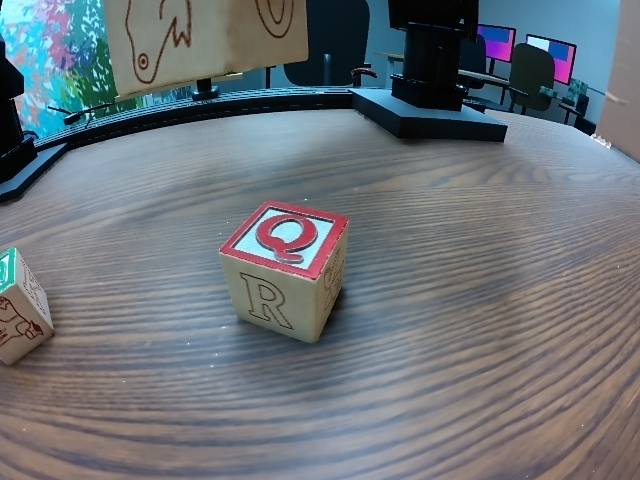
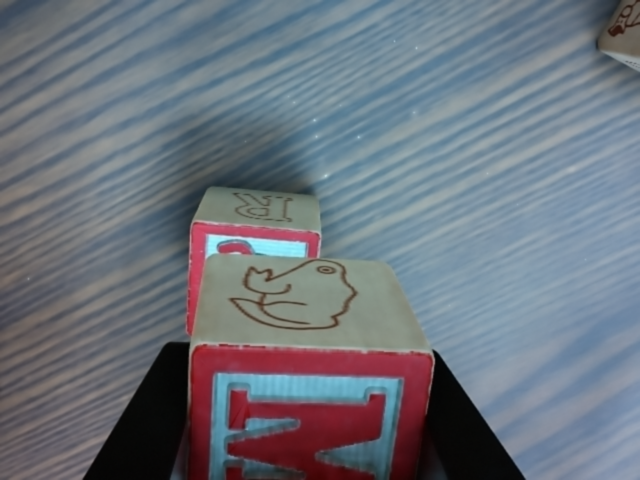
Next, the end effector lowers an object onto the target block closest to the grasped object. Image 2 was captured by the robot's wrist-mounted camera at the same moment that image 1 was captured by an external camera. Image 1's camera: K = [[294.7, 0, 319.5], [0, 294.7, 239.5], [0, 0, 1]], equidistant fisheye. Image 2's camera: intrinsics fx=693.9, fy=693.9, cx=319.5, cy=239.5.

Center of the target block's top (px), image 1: [286, 232]
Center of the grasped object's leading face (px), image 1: [215, 72]
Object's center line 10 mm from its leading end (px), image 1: [210, 26]
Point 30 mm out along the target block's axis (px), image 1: [282, 132]
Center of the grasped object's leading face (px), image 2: [292, 339]
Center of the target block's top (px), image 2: [252, 286]
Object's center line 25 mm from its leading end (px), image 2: [303, 429]
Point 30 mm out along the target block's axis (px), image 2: [241, 348]
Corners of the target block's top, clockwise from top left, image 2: [189, 219], [322, 231], [310, 348], [184, 338]
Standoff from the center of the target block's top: 46 mm
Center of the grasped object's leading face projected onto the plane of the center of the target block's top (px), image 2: [294, 243]
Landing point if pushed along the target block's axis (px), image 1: [239, 248]
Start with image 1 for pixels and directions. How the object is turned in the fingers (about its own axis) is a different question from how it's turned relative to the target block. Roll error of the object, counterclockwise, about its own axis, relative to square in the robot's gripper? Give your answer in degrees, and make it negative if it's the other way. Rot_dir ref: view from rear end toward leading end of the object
-1
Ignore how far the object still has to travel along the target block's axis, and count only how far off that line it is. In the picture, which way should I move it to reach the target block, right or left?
right
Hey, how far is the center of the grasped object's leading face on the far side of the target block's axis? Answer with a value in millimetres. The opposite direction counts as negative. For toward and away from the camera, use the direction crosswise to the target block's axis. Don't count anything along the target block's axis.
-5
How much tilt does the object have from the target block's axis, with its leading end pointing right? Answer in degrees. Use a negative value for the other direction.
3
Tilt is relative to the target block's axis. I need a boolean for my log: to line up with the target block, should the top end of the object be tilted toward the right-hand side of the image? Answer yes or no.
yes
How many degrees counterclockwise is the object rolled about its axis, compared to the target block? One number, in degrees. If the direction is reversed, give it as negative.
1
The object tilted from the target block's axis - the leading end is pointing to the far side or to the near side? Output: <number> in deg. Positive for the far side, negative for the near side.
-2
